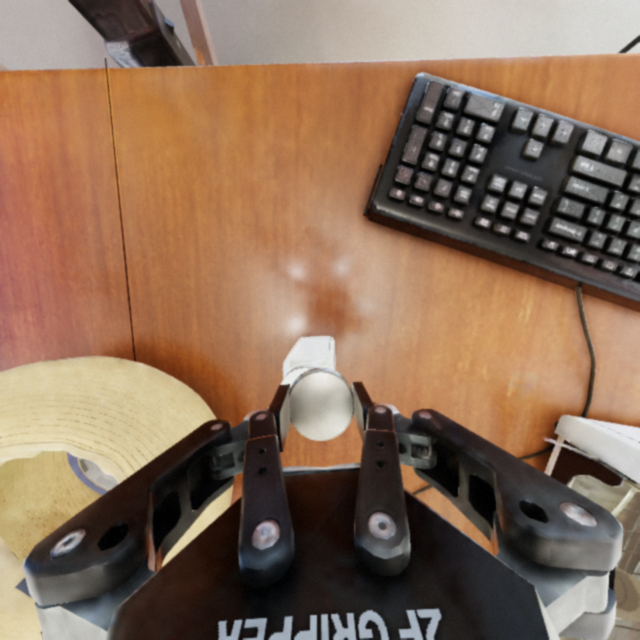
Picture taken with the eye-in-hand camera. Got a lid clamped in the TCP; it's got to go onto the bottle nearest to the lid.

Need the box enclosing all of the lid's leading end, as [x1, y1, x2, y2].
[288, 367, 353, 435]
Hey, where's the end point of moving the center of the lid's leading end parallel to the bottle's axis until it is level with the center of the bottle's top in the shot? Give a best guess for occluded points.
[321, 396]
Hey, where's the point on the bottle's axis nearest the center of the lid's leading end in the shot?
[304, 402]
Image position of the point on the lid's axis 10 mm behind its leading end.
[320, 404]
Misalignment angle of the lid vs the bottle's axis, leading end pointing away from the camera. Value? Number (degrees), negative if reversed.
+16.8
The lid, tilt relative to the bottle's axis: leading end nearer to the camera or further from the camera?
further
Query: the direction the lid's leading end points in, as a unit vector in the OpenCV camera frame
[0.00, 0.13, 0.99]
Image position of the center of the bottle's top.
[305, 397]
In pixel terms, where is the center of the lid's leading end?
[320, 400]
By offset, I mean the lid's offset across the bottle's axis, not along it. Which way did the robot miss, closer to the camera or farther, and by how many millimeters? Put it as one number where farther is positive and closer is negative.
-3 mm
